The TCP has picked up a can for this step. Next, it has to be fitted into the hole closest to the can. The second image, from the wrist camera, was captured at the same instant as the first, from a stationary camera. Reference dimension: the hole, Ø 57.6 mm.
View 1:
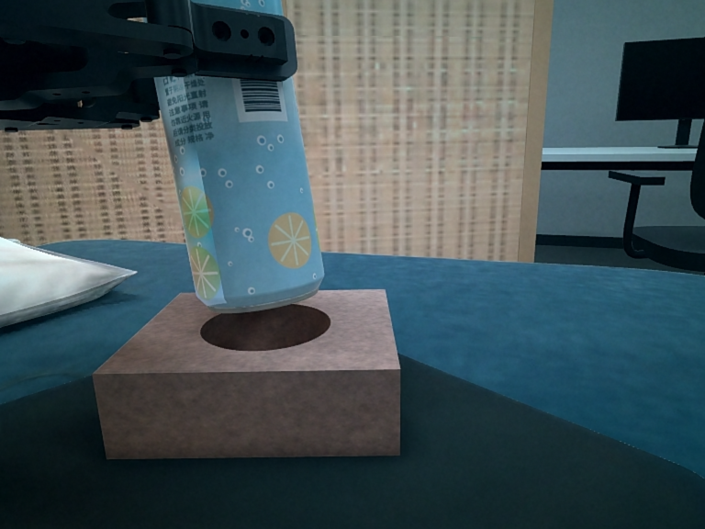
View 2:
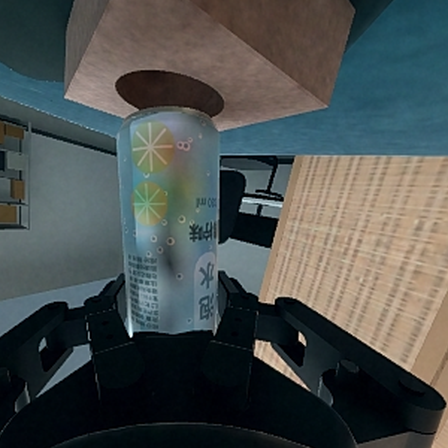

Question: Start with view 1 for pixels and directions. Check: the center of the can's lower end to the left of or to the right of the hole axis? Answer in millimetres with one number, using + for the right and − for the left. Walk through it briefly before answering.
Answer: Leading end at (264, 299), hole at (266, 324)
Gap along the axis ≈ 11.7 mm
Pushed straight in, it lands at (266, 324)
Its miss has a component of 0.7 px to the left
Scale that way ≈ 2.26 px/mm
Offset = 0.7 / 2.26 = 0.3 mm
Final answer: -0.3

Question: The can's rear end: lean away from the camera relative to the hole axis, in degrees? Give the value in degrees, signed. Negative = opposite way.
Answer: 8

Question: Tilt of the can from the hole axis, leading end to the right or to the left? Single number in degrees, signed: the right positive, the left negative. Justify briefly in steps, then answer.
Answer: Leading end at (264, 299)
50 mm back along its center line: (245, 186)
If it were straight, that would be at (256, 185)
The difference has a component of 11.0 px to the left
At about 2.41 px/mm, that's 11.0 / 2.41 = 4.6 mm
Its rear end leans asin(4.6 / 50) = 5° that way, so its leading end points to the right
Final answer: 5
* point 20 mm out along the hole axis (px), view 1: (263, 281)
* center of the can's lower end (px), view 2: (167, 124)
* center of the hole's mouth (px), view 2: (170, 100)
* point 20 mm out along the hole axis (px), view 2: (164, 141)
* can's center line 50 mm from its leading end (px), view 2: (169, 218)
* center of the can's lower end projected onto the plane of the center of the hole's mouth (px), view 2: (171, 100)
